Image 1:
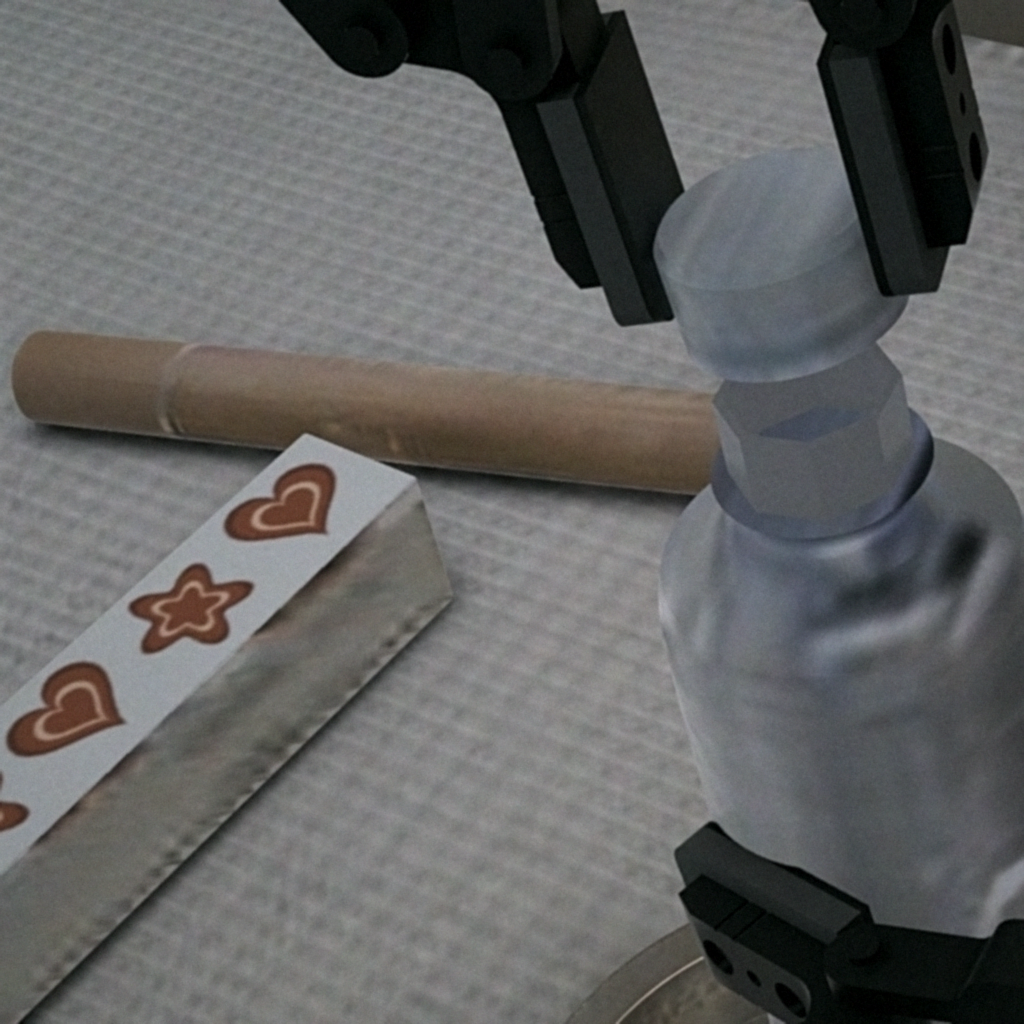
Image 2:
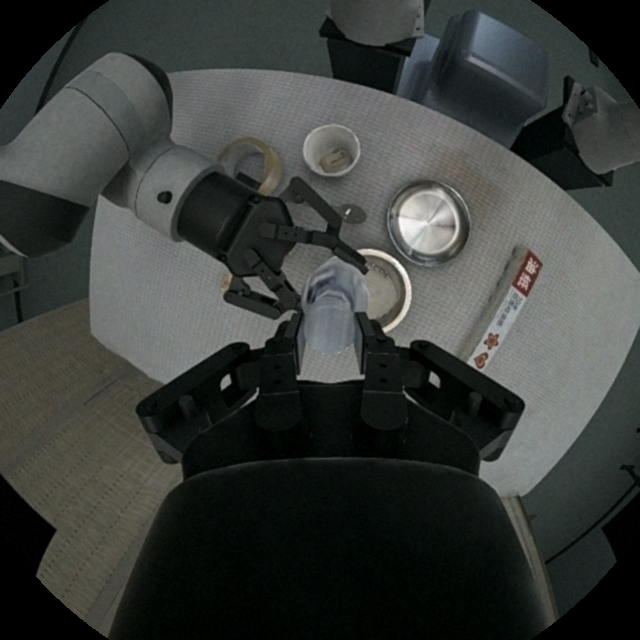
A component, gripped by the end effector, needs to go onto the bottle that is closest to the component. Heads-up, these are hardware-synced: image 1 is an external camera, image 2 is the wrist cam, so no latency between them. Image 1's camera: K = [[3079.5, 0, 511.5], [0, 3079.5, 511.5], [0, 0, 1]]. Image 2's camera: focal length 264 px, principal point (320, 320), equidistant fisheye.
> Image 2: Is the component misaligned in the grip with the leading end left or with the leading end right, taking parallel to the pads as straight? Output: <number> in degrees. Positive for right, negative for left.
0

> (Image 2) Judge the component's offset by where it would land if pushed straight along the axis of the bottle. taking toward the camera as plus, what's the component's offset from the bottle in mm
-2 mm

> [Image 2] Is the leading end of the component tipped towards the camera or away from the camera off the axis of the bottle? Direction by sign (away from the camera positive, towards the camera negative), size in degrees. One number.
-1

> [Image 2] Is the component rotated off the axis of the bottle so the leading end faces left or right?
Left

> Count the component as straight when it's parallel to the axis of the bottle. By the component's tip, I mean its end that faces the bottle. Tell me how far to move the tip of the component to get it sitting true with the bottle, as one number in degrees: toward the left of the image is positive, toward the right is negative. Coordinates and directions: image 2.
-7°

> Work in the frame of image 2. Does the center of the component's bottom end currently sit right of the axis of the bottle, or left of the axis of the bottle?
Right

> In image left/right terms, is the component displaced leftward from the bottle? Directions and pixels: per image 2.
No
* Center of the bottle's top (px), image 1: (806, 387)
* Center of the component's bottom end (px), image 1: (796, 311)
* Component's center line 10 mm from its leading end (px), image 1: (777, 250)
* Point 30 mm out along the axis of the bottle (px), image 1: (770, 210)
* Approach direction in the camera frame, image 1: [0.22, 0.74, 0.64]
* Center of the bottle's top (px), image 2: (330, 312)
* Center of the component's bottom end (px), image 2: (329, 321)
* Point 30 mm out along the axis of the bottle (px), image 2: (325, 327)
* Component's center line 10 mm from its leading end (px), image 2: (329, 327)
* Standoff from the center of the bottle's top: 11 mm
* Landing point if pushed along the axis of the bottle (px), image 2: (330, 316)
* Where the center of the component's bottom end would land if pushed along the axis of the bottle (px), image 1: (809, 375)

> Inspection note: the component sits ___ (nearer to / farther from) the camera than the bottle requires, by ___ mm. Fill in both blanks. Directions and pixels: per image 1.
Farther from, 2 mm

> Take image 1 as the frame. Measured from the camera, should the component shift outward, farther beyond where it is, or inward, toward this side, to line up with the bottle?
Inward
